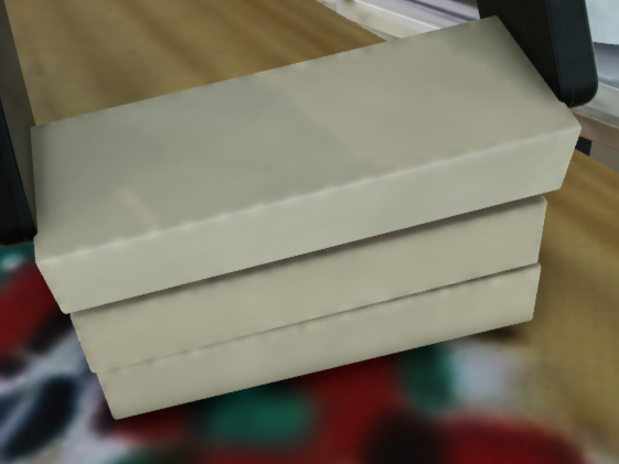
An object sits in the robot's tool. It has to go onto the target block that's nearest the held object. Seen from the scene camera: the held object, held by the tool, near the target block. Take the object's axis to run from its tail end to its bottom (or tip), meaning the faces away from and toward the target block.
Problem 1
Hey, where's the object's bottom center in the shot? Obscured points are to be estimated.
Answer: (293, 186)

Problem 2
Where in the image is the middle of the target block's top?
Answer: (293, 207)

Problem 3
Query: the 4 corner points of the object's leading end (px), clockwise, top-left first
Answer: (49, 184), (488, 76), (561, 190), (63, 316)

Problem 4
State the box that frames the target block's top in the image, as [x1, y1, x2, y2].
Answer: [60, 114, 552, 320]

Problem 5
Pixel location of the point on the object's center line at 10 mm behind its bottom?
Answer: (290, 145)

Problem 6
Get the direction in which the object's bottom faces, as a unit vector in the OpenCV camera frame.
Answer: [0.12, 0.63, 0.76]

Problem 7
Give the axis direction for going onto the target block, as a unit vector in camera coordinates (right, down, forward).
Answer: [0.13, 0.77, 0.62]

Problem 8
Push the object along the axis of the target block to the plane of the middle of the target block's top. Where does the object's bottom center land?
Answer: (296, 217)

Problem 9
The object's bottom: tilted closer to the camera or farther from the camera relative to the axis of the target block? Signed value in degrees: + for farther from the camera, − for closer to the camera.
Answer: 12

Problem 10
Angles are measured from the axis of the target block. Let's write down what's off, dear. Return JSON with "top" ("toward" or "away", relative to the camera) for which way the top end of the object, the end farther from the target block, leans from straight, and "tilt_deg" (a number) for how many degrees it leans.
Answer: {"top": "toward", "tilt_deg": 12}

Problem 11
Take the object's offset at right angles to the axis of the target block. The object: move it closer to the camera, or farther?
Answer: Farther

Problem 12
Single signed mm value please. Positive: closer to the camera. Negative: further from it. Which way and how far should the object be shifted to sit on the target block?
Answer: -2.4
